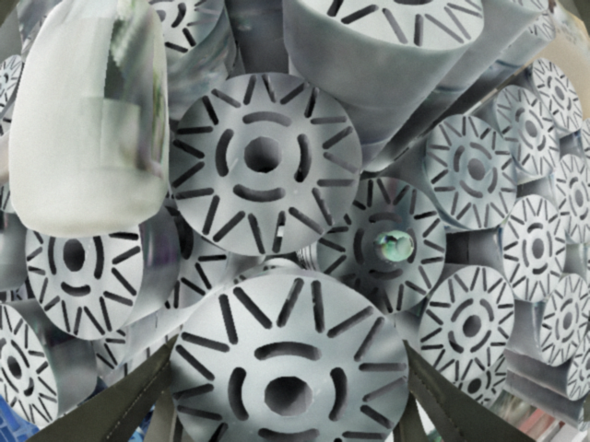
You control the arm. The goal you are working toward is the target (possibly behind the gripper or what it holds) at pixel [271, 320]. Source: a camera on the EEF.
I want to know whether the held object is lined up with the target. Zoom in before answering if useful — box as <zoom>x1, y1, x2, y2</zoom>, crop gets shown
<zoom>180, 132, 490, 442</zoom>
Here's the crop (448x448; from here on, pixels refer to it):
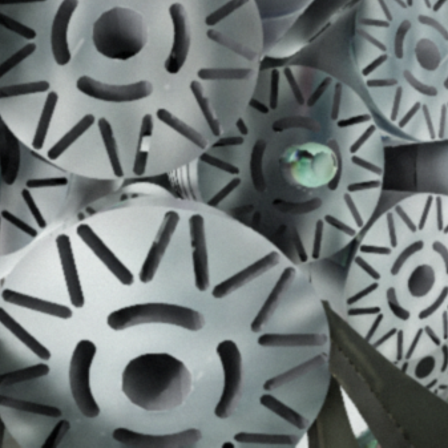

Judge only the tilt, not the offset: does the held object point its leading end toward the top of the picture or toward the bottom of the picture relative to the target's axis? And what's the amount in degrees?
down, 1 deg

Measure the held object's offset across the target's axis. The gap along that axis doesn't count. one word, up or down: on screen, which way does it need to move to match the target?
down

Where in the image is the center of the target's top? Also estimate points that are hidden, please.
(132, 273)

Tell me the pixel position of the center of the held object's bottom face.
(159, 319)

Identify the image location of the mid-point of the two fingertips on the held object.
(158, 320)

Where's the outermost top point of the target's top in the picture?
(132, 191)

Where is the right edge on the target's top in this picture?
(215, 272)

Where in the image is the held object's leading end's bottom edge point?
(159, 422)

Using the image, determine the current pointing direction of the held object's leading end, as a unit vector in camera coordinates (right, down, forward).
[0.00, 0.11, 0.99]

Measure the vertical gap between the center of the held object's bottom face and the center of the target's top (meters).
0.066 m

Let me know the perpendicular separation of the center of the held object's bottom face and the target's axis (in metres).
0.012 m
